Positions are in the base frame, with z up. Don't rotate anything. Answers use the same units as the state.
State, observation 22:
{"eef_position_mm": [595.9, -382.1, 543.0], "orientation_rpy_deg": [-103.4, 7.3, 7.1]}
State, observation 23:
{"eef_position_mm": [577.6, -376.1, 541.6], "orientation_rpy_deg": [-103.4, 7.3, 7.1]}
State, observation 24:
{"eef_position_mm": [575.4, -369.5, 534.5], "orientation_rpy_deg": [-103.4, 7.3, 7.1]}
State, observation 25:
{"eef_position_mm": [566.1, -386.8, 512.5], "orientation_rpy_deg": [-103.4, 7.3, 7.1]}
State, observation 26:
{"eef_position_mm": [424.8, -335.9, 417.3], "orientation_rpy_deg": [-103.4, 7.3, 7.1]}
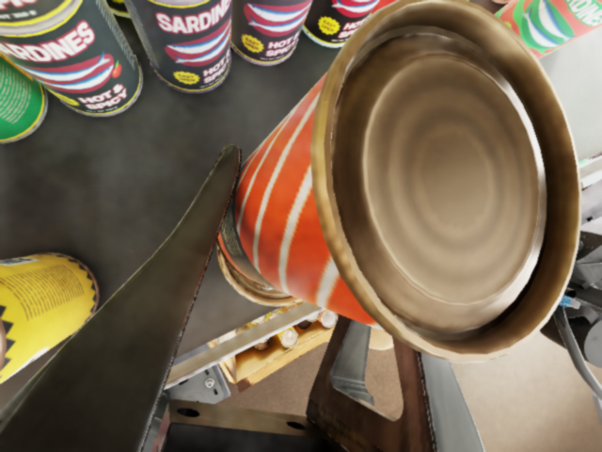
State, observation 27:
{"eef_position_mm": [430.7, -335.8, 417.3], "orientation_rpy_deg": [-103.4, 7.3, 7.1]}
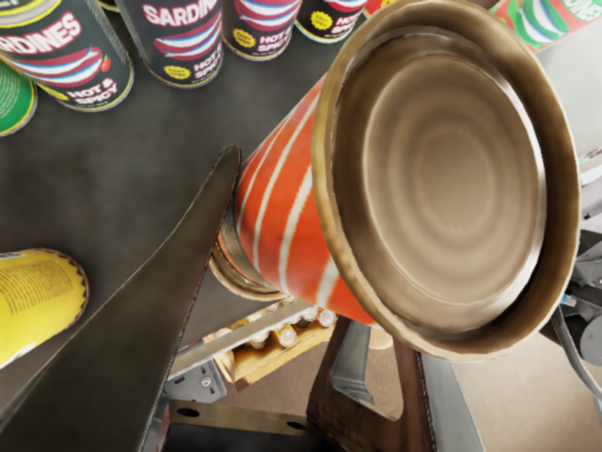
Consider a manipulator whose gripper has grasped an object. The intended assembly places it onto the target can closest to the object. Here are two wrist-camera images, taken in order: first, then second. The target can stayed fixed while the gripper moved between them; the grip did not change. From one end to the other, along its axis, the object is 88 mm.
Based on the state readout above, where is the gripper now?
[430.7, -335.8, 417.3]
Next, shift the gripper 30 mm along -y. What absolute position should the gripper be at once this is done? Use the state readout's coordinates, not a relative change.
[430.7, -365.8, 417.3]
